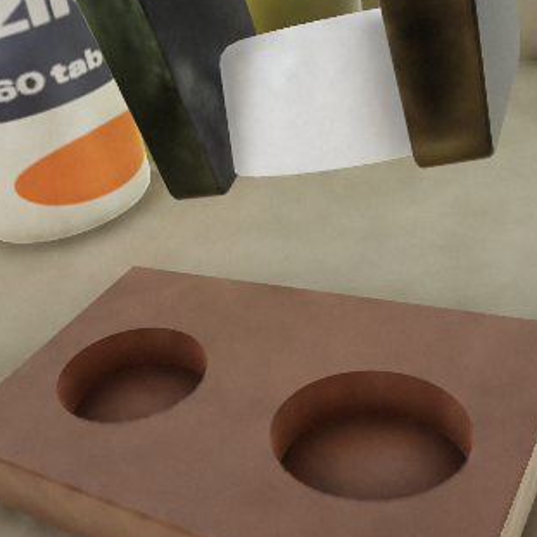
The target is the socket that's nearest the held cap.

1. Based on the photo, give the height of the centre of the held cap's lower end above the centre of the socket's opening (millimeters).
35.5
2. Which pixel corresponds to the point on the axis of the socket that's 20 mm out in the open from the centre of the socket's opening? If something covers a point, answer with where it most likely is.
x=355, y=305
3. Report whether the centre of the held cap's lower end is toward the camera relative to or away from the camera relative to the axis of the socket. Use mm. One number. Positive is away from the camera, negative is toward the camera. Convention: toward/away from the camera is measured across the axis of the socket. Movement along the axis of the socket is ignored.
8.1
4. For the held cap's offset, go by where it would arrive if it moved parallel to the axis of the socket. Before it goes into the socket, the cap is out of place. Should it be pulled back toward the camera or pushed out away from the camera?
Pulled back
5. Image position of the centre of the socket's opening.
x=367, y=429
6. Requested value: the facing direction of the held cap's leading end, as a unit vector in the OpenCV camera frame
[0.18, 0.92, 0.34]
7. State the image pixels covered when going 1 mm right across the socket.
7.7
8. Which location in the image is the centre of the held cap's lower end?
x=340, y=154
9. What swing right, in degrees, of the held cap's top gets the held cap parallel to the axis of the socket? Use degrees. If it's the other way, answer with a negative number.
0
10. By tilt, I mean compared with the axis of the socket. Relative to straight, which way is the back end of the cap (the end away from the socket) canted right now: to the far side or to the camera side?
Far side
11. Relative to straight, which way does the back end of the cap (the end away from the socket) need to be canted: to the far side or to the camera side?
Camera side
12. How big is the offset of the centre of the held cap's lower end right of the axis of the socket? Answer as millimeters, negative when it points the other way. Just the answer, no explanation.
-0.1
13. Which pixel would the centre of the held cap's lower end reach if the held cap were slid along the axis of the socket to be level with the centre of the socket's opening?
x=362, y=390
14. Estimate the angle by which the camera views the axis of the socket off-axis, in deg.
47
